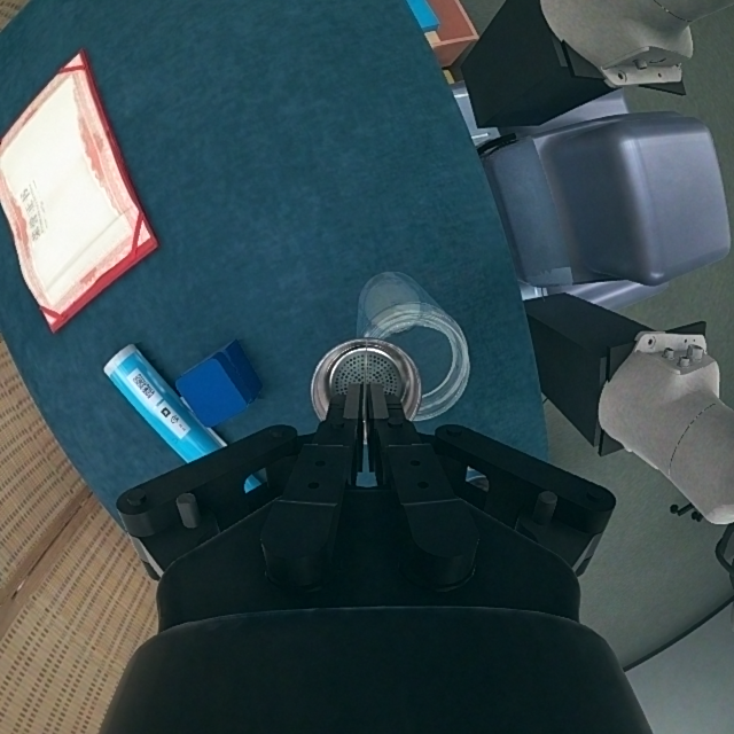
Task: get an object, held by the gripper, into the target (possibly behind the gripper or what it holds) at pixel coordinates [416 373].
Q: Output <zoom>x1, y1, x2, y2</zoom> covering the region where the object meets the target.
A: <zoom>110, 210, 430, 530</zoom>
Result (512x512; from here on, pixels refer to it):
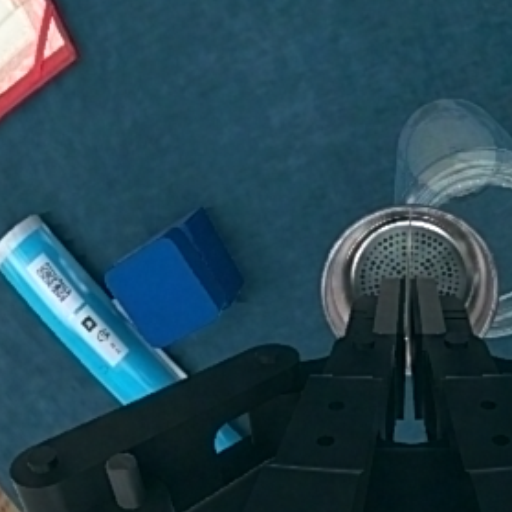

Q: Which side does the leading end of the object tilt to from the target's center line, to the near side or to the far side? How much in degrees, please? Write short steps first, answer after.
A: Leading end at [409, 279]
10 mm back along its center line: [410, 289]
If it were straight, that would be at [410, 293]
The difference has a component of 4.4 px to the near side
At about 3.07 px/mm, that's 4.4 / 3.07 = 1.4 mm
Its rear end leans asin(1.4 / 10) = 8° that way, so its leading end points to the far side
Answer: far side, 8°
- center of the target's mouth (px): [491, 262]
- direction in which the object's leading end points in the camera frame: [-0.02, -0.22, 0.97]
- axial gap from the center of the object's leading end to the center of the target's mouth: 12.2 mm
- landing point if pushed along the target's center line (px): [409, 264]
